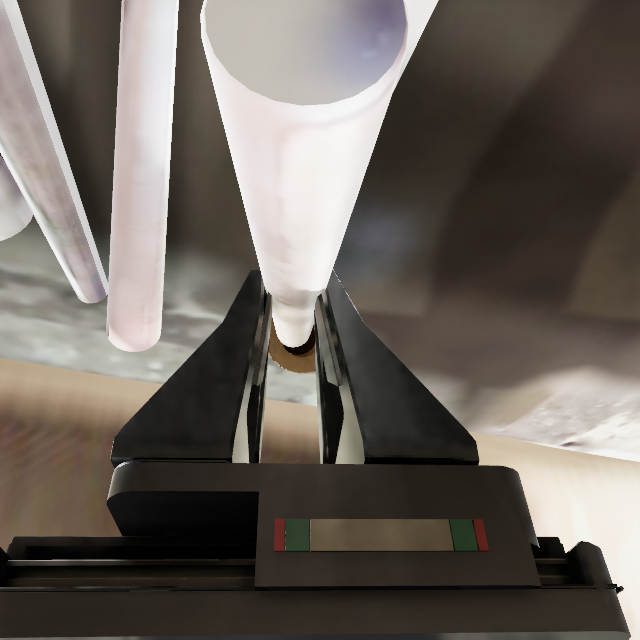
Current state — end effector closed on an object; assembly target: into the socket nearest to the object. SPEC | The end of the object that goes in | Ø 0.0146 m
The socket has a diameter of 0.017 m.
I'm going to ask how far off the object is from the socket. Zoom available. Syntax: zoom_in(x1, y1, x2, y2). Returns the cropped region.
zoom_in(220, 280, 340, 400)
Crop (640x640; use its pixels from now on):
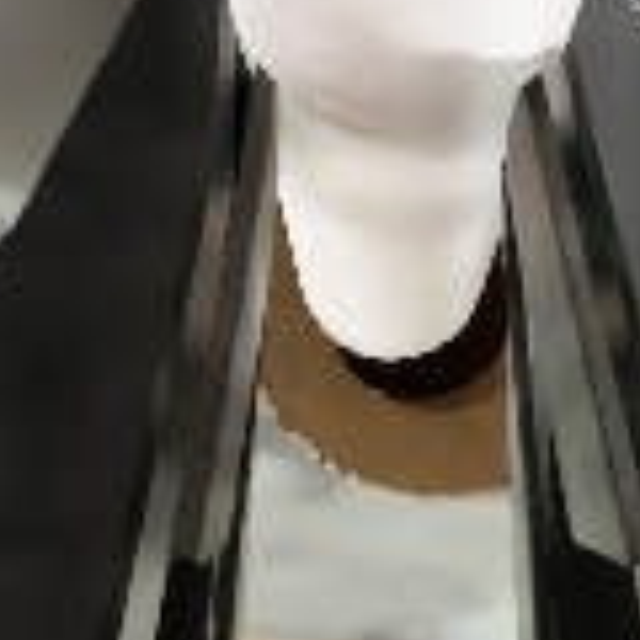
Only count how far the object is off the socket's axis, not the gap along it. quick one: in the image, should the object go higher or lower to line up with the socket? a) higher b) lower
b
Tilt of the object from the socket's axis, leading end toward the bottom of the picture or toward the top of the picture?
Down
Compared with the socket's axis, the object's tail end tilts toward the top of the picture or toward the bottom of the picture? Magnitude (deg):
Up, 12°
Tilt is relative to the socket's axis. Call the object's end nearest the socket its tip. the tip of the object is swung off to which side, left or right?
right
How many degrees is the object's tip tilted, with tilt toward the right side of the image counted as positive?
3°
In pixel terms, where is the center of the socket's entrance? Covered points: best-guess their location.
(438, 297)
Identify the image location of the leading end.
(392, 272)
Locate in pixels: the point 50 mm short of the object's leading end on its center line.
(399, 82)
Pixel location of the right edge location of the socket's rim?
(551, 297)
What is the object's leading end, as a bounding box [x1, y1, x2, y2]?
[301, 184, 483, 361]
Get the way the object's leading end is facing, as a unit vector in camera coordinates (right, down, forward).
[-0.05, 0.23, 0.97]
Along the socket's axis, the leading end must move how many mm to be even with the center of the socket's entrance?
Unclear from nearly end-on: probably 0 to 13 mm. A side view would help.
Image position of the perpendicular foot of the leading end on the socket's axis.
(444, 298)
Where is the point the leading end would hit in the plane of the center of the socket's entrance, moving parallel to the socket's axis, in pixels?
(387, 272)
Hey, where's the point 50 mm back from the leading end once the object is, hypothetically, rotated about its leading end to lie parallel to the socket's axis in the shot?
(445, 268)
